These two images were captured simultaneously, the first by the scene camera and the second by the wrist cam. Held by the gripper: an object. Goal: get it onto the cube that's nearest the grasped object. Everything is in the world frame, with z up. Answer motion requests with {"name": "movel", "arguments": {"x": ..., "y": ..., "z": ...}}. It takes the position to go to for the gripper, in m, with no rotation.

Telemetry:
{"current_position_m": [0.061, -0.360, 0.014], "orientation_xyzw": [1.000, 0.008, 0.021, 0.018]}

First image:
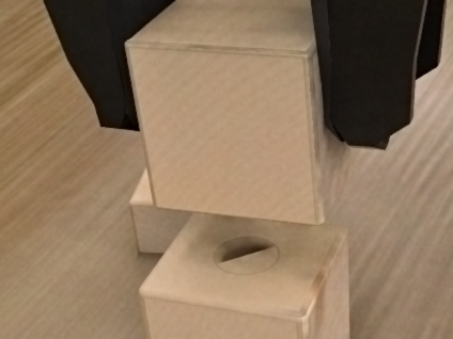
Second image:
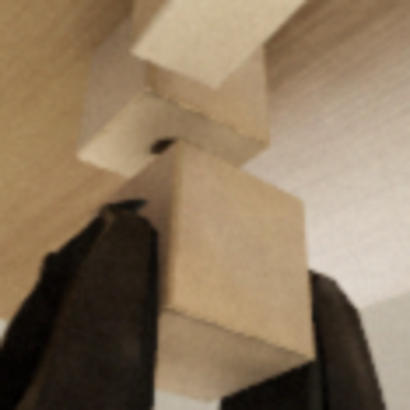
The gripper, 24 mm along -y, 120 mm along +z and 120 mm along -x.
{"name": "movel", "arguments": {"x": -0.059, "y": -0.384, "z": 0.134}}
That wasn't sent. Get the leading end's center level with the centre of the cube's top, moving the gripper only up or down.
{"name": "movel", "arguments": {"x": 0.061, "y": -0.360, "z": 0.000}}
